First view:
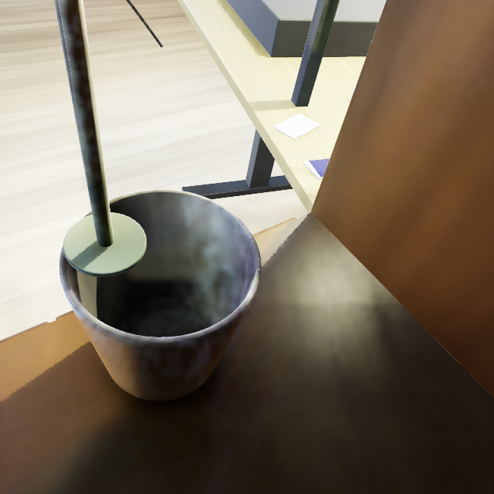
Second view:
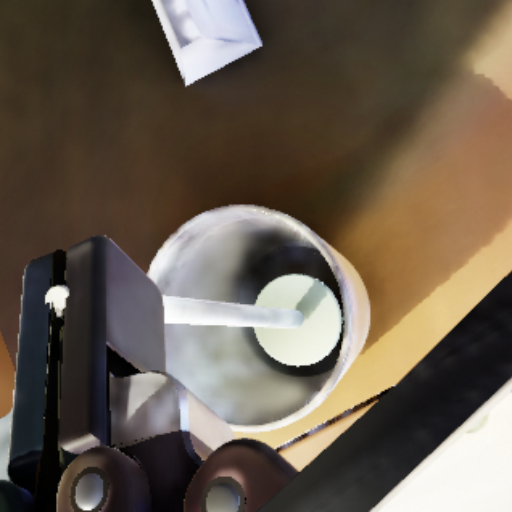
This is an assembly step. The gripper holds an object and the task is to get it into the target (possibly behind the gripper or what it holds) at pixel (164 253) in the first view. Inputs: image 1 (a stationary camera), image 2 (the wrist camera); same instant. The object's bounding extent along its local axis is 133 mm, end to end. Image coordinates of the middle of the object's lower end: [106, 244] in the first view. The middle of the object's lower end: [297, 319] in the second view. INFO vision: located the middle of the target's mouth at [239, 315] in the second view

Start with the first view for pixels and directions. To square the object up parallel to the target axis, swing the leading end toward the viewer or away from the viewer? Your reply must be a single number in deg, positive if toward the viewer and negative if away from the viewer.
3

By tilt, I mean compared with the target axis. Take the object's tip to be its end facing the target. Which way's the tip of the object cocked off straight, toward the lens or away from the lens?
Away

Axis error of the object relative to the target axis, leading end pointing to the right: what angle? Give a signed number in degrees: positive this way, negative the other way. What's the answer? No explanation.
0

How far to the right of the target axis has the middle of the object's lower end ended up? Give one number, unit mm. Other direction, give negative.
-18.9

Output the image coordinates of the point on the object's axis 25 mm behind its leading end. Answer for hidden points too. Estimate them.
[97, 190]

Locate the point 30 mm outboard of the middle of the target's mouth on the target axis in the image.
[166, 187]

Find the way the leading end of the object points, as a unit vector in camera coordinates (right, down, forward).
[-0.16, 0.61, 0.77]

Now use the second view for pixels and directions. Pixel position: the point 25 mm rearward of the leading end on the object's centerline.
[270, 317]

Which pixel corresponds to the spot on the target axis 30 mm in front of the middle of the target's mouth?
[201, 319]

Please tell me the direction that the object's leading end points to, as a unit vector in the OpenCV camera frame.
[0.45, 0.21, 0.87]

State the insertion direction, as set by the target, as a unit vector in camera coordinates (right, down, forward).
[0.45, 0.16, 0.88]

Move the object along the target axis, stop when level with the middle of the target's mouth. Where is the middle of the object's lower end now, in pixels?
[300, 318]

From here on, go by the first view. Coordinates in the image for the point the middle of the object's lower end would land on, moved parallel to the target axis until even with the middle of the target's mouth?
[107, 251]

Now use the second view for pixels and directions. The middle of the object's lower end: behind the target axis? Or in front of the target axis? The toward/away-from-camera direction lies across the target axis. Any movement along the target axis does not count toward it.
in front
